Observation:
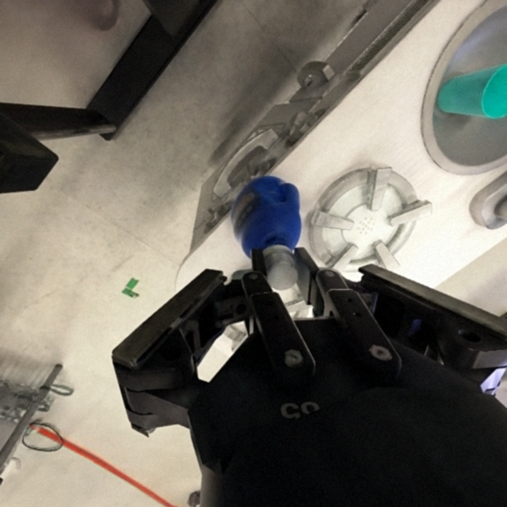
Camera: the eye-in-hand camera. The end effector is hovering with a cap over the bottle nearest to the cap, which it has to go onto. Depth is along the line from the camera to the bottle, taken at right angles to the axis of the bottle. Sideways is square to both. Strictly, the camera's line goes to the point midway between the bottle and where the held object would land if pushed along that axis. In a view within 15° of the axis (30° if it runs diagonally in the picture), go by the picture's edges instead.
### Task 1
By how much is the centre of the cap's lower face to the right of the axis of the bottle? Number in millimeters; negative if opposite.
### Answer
-2.7

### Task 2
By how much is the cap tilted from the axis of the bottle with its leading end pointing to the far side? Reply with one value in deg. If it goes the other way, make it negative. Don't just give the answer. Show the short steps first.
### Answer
Leading end at (276, 260)
20 mm back along its center line: (281, 274)
If it were straight, that would be at (283, 277)
The difference has a component of 2.7 px to the near side
At about 1.32 px/mm, that's 2.7 / 1.32 = 2.0 mm
Its rear end leans asin(2.0 / 20) = 6° that way, so its leading end points to the far side
Answer: 6

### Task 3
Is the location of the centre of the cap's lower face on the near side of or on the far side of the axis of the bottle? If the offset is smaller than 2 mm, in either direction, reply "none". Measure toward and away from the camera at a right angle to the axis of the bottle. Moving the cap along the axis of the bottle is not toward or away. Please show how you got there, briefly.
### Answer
Leading end at (276, 260), bottle at (277, 251)
Gap along the axis ≈ 17.0 mm
Pushed straight on, it lands at (271, 249)
Its miss has a component of 4.4 px to the near side
Scale that way ≈ 1.16 px/mm
Offset = 4.4 / 1.16 = 3.8 mm
Answer: Near side

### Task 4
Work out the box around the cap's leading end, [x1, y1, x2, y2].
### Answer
[258, 244, 294, 276]

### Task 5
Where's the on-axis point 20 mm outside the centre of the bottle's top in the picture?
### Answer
(283, 265)
